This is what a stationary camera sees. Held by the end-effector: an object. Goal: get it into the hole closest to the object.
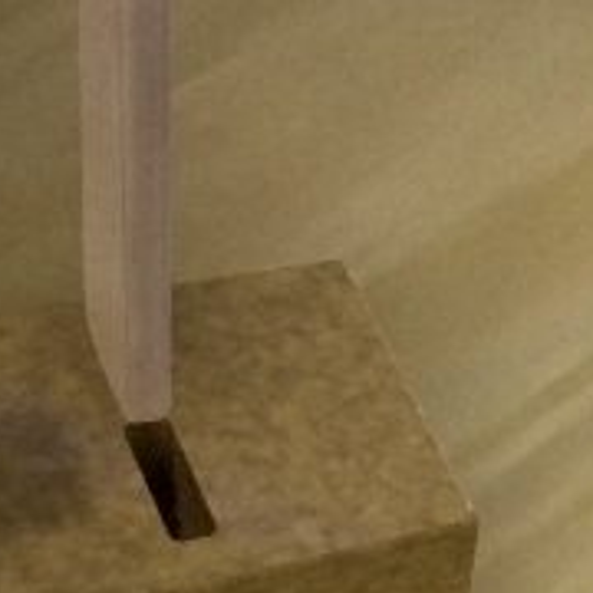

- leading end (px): (127, 378)
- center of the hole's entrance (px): (169, 478)
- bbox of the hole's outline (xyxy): [123, 419, 217, 540]
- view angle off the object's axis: 42 deg
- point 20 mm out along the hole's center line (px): (152, 298)
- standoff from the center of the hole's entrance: 9.1 mm
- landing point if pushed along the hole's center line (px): (136, 455)
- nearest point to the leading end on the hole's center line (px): (162, 403)
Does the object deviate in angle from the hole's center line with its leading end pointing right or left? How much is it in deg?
left, 4 deg
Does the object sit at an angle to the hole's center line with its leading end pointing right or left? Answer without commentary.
left
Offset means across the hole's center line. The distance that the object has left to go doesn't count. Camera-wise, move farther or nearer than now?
Nearer
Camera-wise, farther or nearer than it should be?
Farther
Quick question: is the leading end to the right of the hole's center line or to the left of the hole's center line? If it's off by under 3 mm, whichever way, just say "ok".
ok
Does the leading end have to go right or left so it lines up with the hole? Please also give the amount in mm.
right, 2.3 mm
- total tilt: 4 deg
